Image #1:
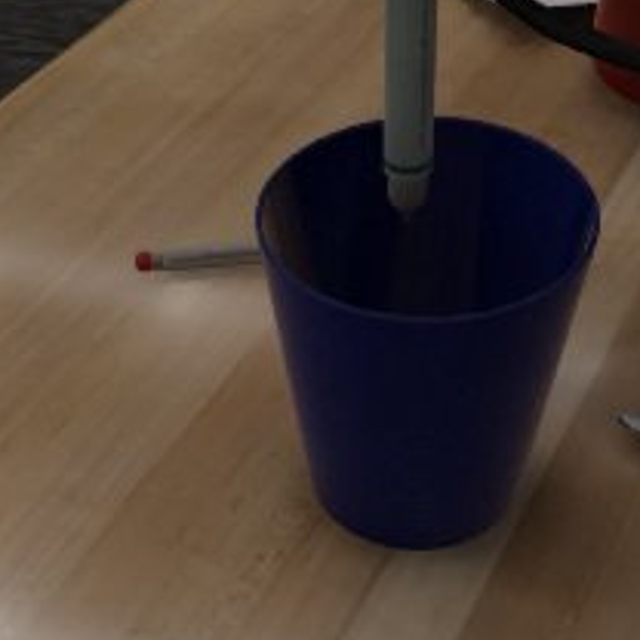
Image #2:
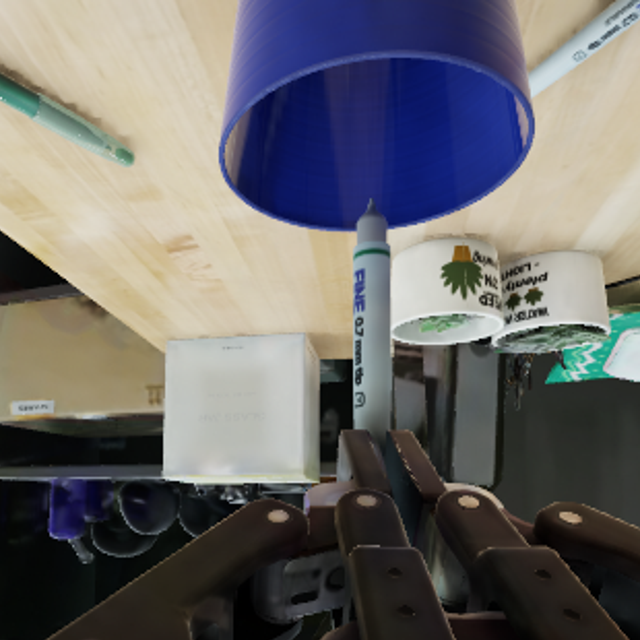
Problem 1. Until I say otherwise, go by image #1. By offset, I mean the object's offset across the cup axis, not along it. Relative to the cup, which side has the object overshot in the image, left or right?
Left

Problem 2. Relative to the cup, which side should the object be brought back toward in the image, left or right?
Right

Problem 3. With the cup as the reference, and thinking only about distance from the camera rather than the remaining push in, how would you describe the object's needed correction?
Further from the camera

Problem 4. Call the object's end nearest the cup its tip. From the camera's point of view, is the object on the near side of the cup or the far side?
The near side.

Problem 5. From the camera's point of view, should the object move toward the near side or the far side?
Toward the far side.
